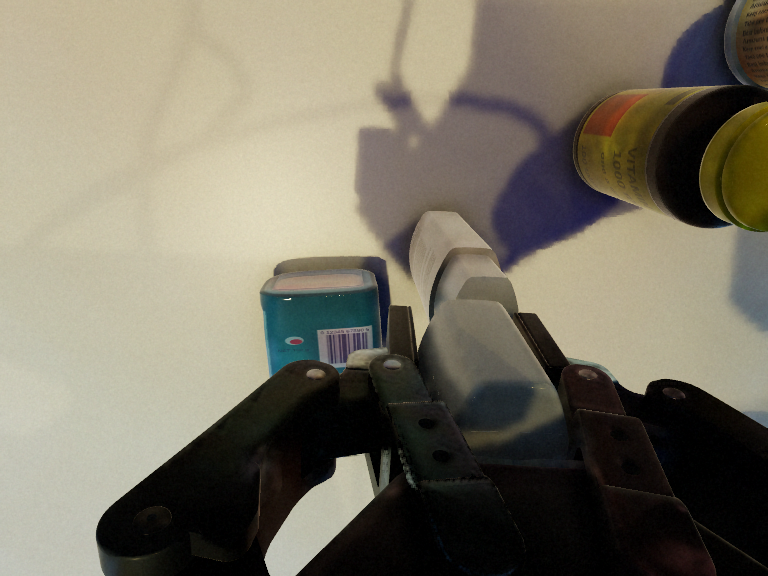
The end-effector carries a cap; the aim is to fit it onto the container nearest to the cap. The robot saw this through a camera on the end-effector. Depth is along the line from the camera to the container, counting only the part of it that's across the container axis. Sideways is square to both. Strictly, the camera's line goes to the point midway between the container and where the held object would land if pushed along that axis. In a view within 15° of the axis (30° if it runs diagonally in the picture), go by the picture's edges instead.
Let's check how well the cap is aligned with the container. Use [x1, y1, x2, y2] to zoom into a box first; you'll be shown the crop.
[310, 240, 590, 520]
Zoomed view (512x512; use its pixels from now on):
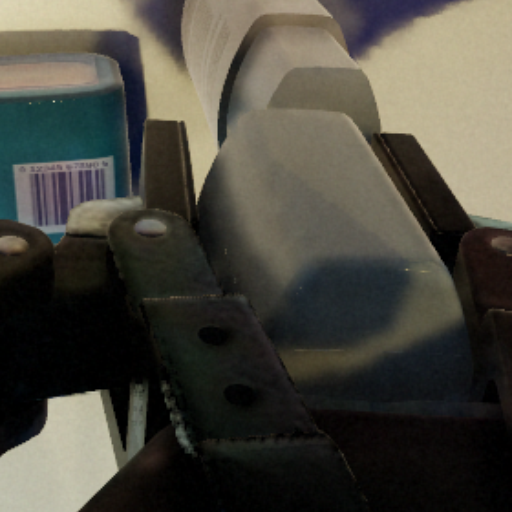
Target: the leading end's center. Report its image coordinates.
[280, 239]
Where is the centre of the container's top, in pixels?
[315, 168]
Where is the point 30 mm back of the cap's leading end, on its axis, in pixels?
[324, 358]
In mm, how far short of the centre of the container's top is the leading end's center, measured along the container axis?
25.9 mm
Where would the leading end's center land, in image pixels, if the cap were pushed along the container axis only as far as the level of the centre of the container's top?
[253, 170]
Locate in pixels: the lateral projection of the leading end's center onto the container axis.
[352, 236]
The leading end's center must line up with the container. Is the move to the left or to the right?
Right
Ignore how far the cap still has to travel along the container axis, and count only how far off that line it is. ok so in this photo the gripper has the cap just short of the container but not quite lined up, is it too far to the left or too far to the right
too far to the left
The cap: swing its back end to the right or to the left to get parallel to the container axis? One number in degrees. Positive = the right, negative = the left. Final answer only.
1
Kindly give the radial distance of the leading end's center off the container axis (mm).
11.6 mm
